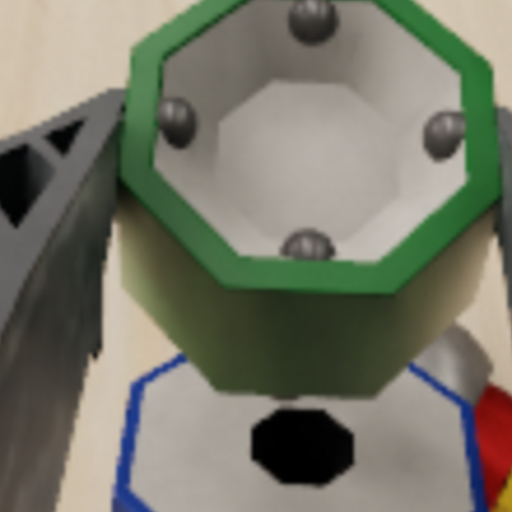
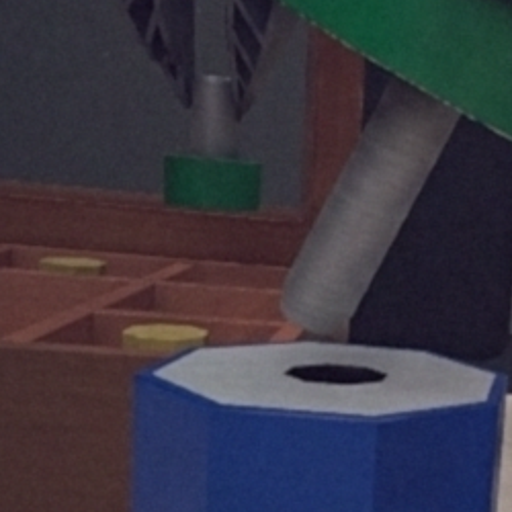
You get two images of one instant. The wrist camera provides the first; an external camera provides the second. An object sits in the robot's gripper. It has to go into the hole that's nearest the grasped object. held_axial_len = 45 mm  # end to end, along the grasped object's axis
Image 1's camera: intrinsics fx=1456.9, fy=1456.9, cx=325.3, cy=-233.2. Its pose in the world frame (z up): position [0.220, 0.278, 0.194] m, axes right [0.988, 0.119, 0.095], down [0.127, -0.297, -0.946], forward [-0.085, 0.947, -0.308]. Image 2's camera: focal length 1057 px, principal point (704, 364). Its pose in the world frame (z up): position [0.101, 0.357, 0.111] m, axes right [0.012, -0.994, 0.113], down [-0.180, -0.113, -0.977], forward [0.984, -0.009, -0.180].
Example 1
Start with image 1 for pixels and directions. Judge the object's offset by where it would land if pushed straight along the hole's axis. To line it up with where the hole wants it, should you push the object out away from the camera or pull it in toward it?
Pull in
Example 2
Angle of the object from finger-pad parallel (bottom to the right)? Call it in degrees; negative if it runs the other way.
0.2
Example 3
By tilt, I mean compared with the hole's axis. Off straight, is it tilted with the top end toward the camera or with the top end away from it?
Top toward
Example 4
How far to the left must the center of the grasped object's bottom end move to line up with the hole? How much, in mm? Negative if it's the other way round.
-3
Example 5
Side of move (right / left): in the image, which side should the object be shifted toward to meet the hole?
Right
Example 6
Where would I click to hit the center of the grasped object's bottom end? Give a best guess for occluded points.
(284, 375)
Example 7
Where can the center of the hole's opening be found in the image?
(303, 445)
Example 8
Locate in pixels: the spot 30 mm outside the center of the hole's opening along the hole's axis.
(332, 188)
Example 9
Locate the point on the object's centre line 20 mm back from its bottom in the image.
(295, 274)
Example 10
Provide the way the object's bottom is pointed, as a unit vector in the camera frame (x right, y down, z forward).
[-0.07, 0.74, 0.67]
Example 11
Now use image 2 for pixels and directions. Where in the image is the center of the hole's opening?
(337, 373)
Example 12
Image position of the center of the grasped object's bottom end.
(305, 322)
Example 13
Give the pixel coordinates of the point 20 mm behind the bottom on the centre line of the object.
(394, 156)
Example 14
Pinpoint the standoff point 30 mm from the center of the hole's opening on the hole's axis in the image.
(351, 92)
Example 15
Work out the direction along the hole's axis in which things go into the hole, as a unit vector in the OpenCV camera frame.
[-0.11, 0.98, 0.18]
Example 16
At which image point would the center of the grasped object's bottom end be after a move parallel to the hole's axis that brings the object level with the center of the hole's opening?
(303, 376)
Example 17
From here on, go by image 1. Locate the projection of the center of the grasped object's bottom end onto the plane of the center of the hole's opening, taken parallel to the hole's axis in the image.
(279, 421)
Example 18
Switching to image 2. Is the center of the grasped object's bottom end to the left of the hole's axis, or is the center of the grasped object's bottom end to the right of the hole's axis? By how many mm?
3 mm left
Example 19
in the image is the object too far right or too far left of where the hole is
too far left
